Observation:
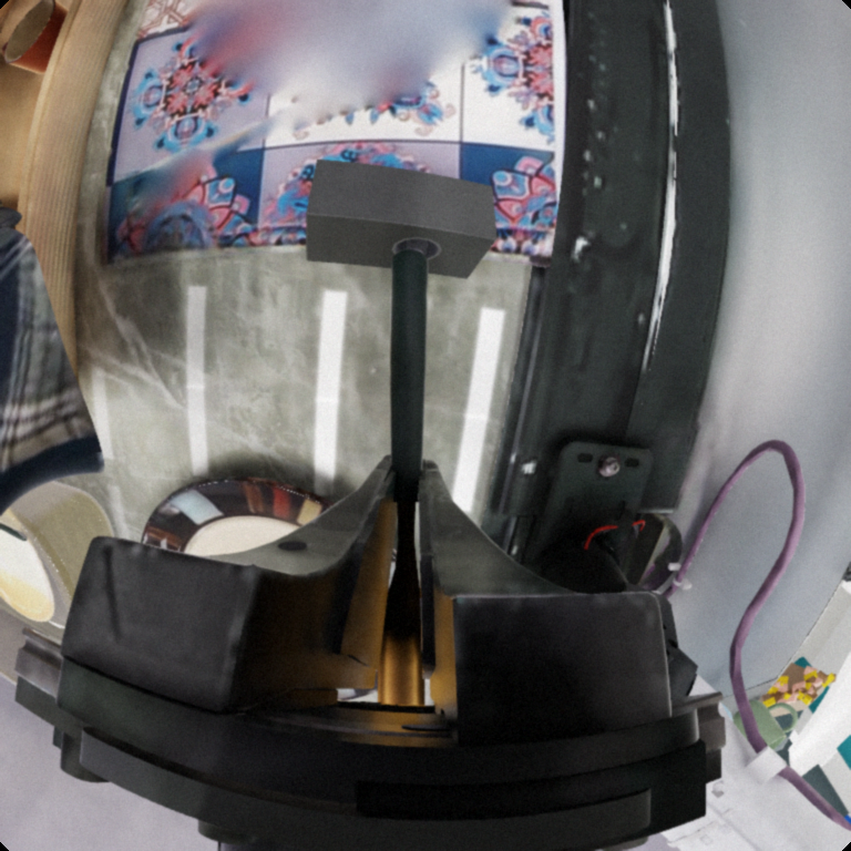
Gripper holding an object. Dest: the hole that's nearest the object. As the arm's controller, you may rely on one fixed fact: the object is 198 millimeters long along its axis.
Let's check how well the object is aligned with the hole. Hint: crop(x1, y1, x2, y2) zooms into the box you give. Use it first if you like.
crop(350, 170, 530, 350)
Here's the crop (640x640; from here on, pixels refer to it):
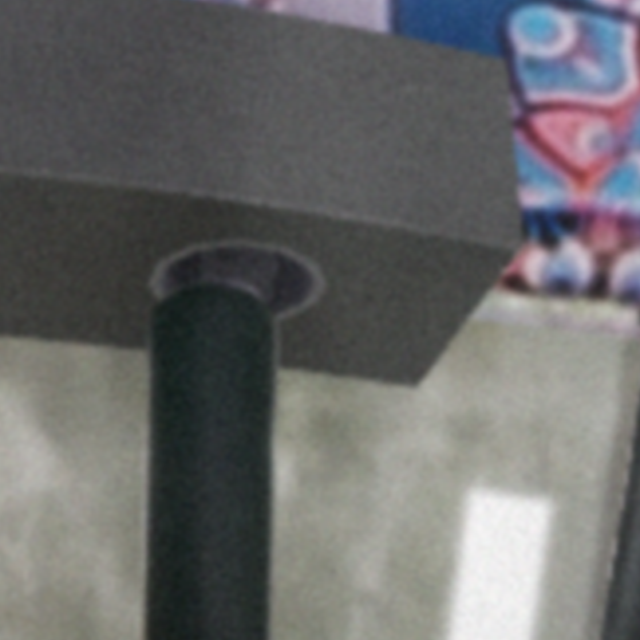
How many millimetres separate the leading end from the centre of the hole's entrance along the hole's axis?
8.5 mm
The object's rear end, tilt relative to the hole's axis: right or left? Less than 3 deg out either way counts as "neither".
neither
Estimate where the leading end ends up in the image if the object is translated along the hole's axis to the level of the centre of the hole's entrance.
(215, 230)
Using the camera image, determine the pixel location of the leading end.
(213, 294)
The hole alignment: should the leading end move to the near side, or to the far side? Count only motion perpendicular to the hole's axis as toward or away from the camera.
far side
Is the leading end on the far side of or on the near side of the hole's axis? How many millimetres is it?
10.7 mm to the near side
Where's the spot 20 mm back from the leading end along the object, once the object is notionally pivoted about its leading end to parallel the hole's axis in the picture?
(208, 460)
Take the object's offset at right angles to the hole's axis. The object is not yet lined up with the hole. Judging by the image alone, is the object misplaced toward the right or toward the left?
Toward the left
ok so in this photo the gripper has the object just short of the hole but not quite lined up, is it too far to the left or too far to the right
too far to the left
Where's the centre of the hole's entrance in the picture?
(237, 283)
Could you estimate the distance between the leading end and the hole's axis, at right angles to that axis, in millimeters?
11.0
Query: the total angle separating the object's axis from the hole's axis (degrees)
0
